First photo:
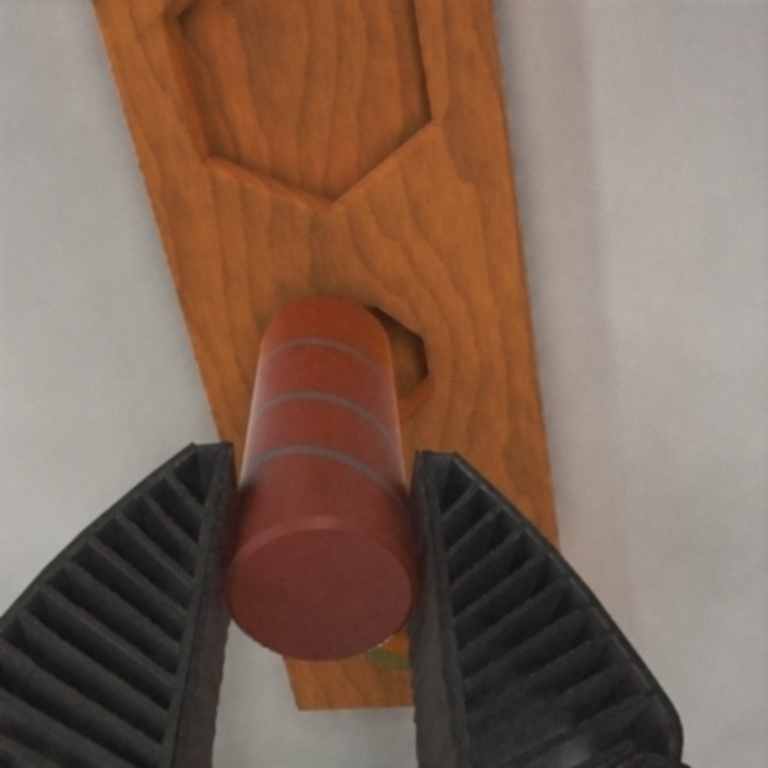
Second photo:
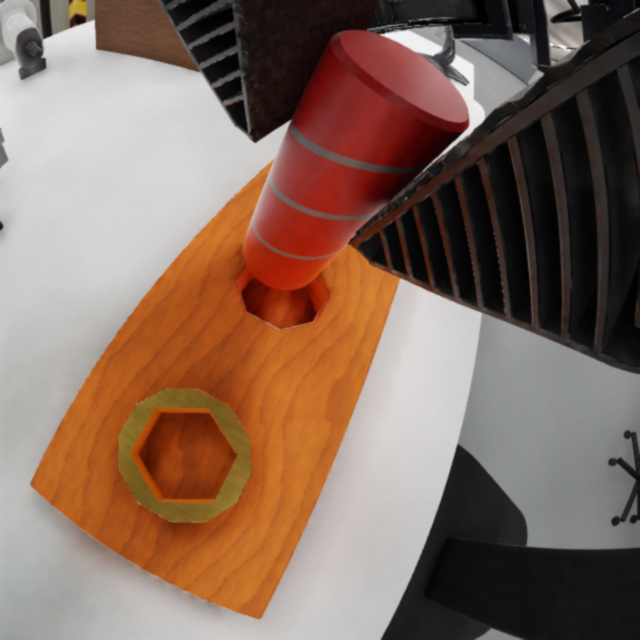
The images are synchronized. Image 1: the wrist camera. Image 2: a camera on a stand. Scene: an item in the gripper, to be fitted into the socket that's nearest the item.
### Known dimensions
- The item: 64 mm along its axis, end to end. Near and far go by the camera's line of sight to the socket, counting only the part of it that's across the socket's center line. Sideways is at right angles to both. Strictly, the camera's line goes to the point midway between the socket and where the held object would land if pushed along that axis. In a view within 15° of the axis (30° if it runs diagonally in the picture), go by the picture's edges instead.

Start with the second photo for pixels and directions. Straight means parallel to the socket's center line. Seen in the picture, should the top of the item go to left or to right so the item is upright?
left
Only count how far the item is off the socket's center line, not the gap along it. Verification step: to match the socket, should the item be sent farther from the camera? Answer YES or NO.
NO
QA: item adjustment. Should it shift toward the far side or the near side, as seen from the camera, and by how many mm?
Near side, 8 mm
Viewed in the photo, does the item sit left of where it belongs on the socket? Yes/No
Yes
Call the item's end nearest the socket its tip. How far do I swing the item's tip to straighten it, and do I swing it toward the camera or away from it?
9°, toward the camera
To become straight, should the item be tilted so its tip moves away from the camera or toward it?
It should be tilted so its tip moves toward the camera.
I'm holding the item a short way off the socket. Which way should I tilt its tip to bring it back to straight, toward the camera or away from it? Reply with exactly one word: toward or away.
toward
